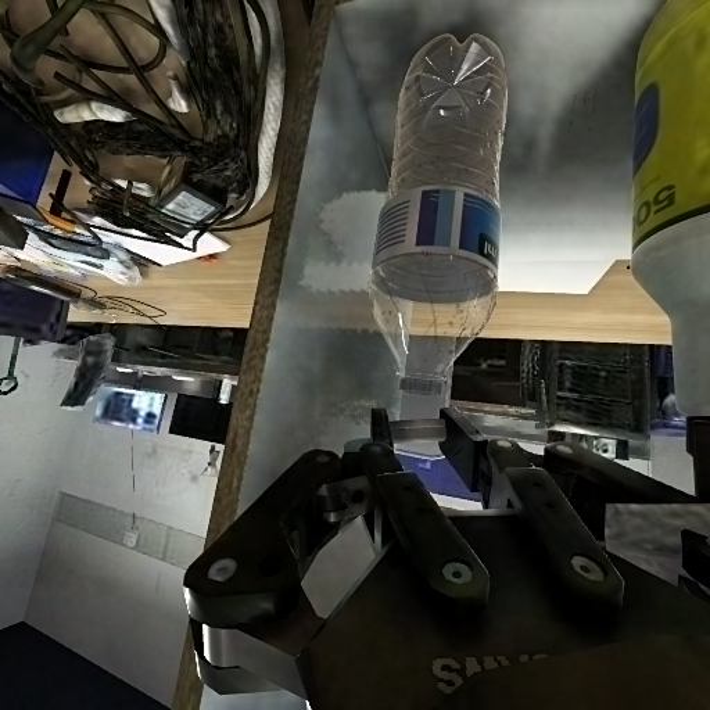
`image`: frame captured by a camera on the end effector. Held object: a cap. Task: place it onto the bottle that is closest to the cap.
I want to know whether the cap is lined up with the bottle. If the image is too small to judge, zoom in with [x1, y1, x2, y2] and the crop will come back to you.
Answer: [340, 350, 480, 490]
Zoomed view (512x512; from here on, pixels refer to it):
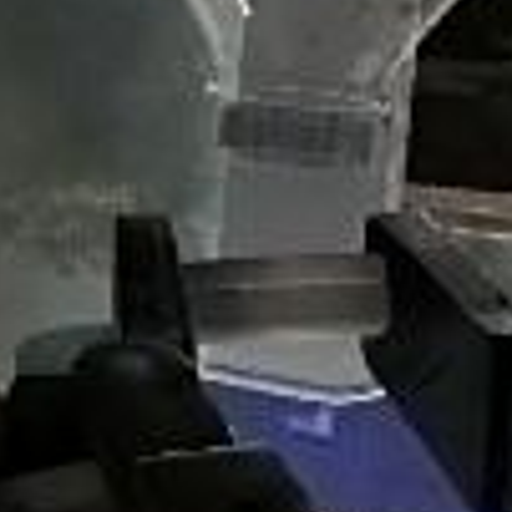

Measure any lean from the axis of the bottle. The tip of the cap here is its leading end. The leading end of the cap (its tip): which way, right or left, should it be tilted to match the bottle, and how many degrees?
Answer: Right, 11.0°

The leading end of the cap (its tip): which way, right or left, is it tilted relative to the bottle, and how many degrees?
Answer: Left, 11.0°

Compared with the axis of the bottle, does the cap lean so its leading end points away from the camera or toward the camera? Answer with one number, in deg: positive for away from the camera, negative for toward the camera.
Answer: 0.9

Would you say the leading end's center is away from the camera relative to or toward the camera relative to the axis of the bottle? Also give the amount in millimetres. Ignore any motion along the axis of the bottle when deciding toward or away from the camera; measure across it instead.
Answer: Unclear from this view: somewhere between 17 mm toward and 12 mm away. I'd look again from closer, or from another side.
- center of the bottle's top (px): (290, 159)
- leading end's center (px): (276, 260)
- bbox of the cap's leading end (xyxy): [172, 252, 384, 267]
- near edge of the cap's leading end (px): (276, 255)
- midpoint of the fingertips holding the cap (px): (265, 279)
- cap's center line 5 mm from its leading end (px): (279, 301)
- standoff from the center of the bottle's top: 14 mm
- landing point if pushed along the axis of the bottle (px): (288, 148)
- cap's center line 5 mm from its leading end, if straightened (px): (272, 300)
